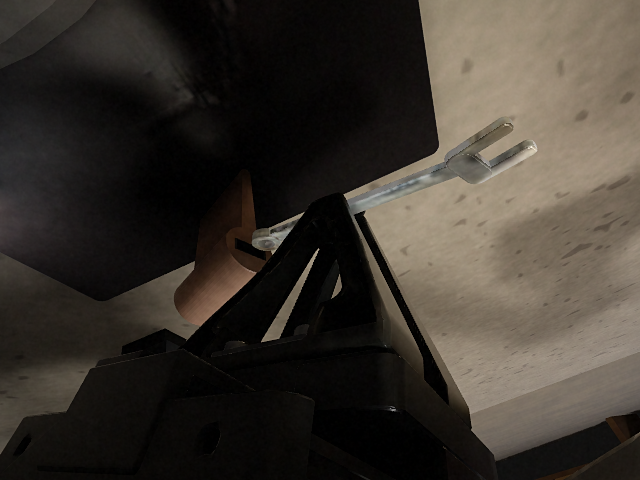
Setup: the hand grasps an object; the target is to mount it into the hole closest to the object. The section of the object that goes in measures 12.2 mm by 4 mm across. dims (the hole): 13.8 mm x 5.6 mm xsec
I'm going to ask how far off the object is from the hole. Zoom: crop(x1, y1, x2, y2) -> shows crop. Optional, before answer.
crop(210, 200, 310, 300)
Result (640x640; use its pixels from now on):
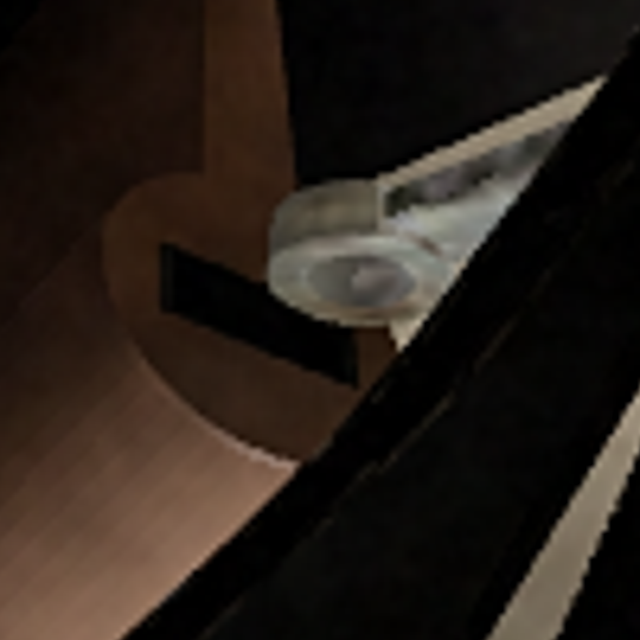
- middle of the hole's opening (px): (260, 316)
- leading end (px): (293, 281)
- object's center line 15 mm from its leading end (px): (465, 216)
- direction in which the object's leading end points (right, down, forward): [-0.83, 0.29, 0.48]
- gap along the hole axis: 4.0 mm
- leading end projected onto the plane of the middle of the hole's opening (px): (260, 315)
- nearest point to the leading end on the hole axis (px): (294, 282)
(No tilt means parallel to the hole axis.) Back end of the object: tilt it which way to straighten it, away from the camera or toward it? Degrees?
Away from the camera, 5°
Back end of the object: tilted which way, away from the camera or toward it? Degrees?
Toward the camera, 5°
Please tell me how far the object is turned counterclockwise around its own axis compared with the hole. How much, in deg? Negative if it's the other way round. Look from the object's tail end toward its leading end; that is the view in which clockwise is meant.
4
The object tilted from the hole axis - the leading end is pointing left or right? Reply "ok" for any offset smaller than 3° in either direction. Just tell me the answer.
left
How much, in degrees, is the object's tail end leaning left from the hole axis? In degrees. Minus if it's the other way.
-19
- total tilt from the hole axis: 20°
